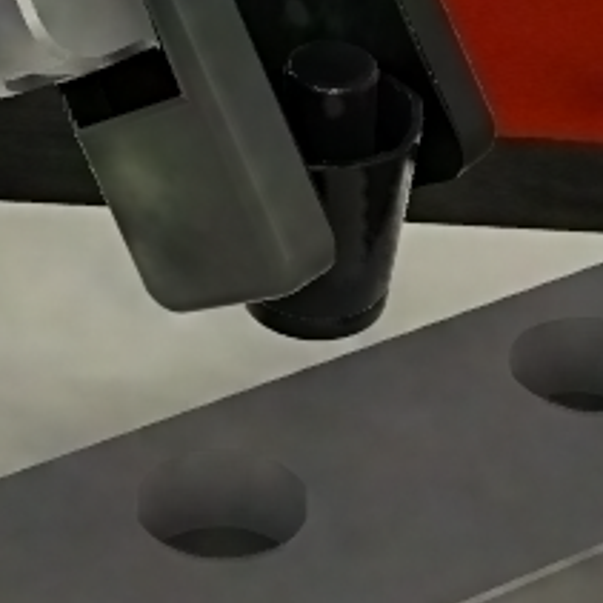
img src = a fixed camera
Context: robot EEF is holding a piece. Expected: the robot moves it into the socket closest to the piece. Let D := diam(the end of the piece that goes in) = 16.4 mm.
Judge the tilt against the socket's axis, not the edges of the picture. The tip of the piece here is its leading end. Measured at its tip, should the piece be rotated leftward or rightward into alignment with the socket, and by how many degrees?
Rightward, 1.7°
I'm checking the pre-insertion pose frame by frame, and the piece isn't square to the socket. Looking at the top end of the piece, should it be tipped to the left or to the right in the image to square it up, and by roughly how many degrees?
To the left, about 1.7°
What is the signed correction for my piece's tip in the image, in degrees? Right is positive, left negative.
1.7°
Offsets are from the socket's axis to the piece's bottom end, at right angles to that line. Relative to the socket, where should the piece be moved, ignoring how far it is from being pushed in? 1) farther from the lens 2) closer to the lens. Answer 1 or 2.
2
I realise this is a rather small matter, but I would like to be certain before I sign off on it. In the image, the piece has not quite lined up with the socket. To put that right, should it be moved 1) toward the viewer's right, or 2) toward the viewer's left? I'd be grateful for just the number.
2
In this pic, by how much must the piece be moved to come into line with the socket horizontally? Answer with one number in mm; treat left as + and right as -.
+9 mm
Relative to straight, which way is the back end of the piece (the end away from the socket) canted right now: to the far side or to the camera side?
Camera side
